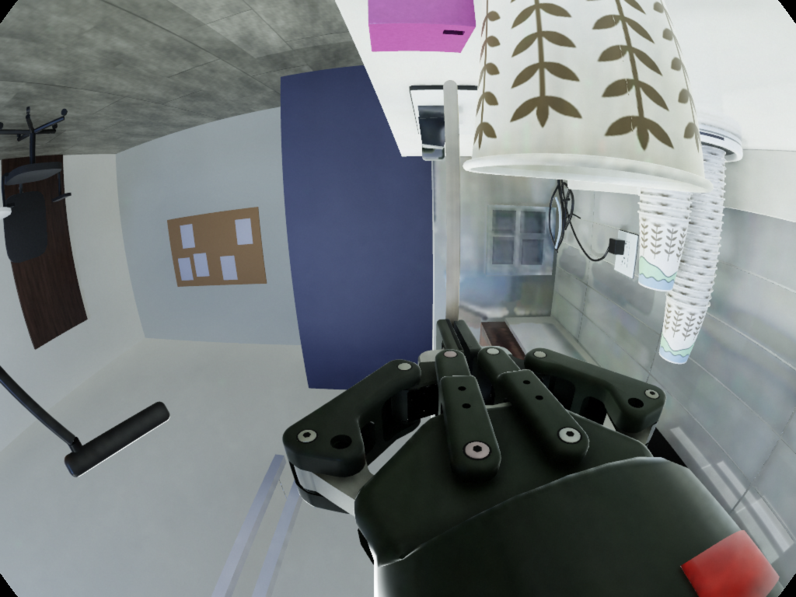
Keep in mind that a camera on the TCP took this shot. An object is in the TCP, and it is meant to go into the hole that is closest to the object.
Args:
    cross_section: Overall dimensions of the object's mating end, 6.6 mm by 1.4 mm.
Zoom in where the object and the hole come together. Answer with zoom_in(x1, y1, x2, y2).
zoom_in(370, 0, 540, 170)
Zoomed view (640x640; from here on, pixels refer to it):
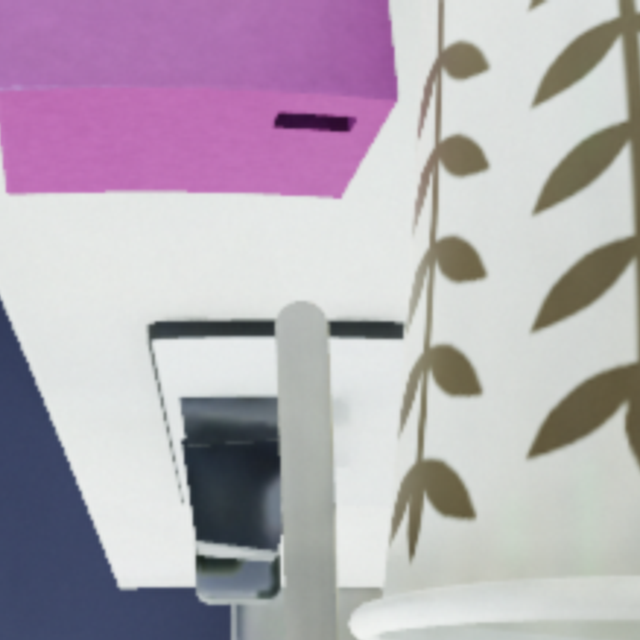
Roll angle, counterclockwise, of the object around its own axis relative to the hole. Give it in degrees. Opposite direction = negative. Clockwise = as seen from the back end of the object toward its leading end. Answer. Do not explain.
+25.7
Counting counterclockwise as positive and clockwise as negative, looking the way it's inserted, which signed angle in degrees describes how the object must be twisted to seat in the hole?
-25.7°
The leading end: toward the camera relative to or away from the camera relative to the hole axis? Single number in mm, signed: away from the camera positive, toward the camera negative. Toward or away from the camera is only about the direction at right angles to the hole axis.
+1.9
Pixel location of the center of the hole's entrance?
(314, 122)
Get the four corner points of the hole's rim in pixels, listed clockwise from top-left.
(277, 111), (358, 117), (350, 132), (272, 127)
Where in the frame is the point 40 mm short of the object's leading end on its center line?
(310, 605)
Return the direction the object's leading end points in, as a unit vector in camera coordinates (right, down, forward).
[-0.03, -0.94, -0.33]
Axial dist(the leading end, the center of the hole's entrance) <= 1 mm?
No
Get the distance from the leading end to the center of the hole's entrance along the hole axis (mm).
25.5 mm
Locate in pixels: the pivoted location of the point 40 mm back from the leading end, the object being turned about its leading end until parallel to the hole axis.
(311, 605)
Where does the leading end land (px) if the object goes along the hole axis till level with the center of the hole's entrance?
(289, 129)
